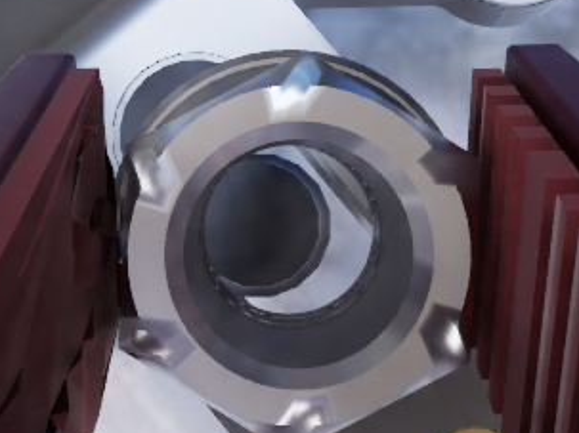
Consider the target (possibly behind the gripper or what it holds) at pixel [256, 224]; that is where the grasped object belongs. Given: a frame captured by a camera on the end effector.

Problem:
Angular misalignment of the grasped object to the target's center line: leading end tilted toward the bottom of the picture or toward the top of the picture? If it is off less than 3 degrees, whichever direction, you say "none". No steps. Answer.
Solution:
Up
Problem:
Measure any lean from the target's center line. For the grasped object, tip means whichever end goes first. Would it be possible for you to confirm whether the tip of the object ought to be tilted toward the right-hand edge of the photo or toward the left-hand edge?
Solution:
It ought to be tilted toward the right-hand edge.
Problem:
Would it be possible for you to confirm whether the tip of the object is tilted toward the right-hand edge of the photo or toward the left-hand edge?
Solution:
It is tilted toward the left-hand edge.
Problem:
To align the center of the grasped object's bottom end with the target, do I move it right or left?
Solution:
Left
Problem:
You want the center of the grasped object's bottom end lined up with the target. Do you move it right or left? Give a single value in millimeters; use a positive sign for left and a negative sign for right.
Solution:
3
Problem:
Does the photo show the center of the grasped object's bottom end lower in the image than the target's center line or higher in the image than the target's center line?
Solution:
Lower
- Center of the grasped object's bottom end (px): [288, 229]
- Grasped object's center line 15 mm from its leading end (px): [294, 243]
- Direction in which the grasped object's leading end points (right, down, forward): [0.00, -0.02, 1.00]
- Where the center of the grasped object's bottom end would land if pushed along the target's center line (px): [291, 231]
